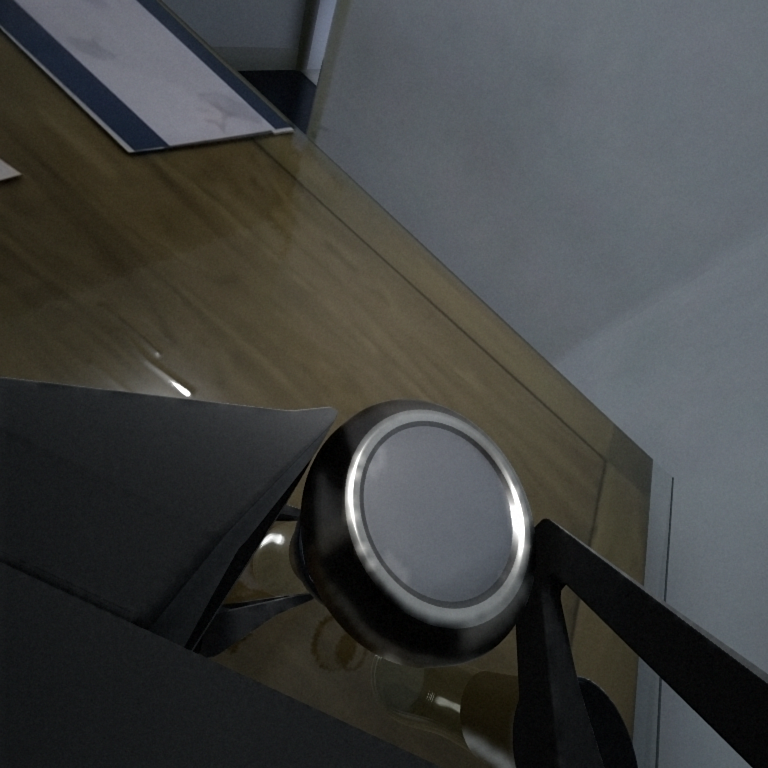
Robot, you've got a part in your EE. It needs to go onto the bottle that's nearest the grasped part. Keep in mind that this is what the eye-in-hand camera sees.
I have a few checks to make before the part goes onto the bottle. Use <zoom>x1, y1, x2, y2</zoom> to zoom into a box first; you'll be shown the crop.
<zoom>200, 260, 620, 680</zoom>
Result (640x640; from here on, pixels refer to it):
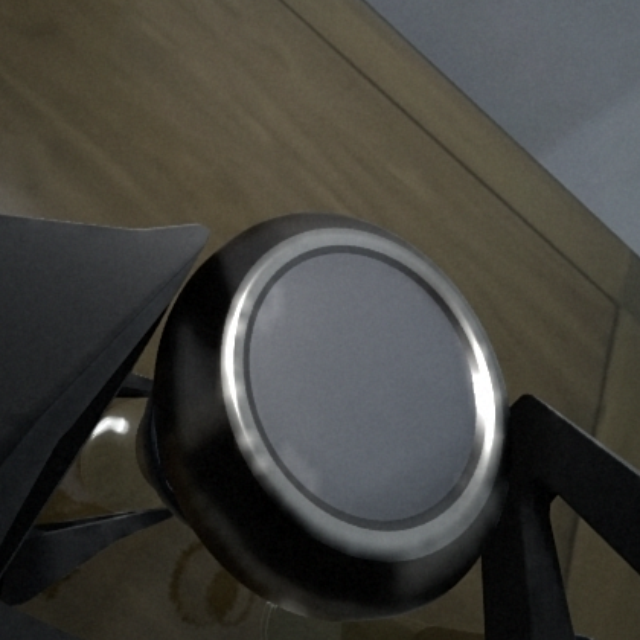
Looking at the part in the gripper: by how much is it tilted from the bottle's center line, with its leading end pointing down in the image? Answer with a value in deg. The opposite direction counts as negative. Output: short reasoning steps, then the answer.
Leading end at (335,386)
10 mm back along its center line: (363,372)
If it were straight, that would be at (366,376)
The difference has a component of 4.6 px up in the image
At about 6.64 px/mm, that's 4.6 / 6.64 = 0.7 mm
Its back end leans asin(0.7 / 10) = 4° that way, so its leading end points down in the image
Final answer: +4
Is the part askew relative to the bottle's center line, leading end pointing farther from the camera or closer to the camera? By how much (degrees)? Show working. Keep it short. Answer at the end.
If it were straight, the part would be seen about 31° from end-on
It's seen about 30° from end-on
Its back end leans 31 - 30 = 1° closer to the camera, so its leading end points farther from the camera
Final answer: Farther, 1°
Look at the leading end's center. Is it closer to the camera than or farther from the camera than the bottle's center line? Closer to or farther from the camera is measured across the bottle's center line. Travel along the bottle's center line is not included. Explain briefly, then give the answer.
Leading end at (335,386), bottle at (249,422)
Gap along the axis ≈ 73.3 mm
Pushed straight on, it lands at (209,426)
Its miss has a component of 39.9 px closer to the camera
Scale that way ≈ 3.28 px/mm
Offset = 39.9 / 3.28 = 12.2 mm
Final answer: Closer
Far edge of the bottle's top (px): (332,397)
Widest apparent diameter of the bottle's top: 217 px
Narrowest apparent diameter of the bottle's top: 184 px
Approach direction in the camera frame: [-0.41, 0.46, 0.79]
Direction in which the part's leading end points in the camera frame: [-0.37, 0.52, 0.77]
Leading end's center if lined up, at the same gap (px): (392,382)
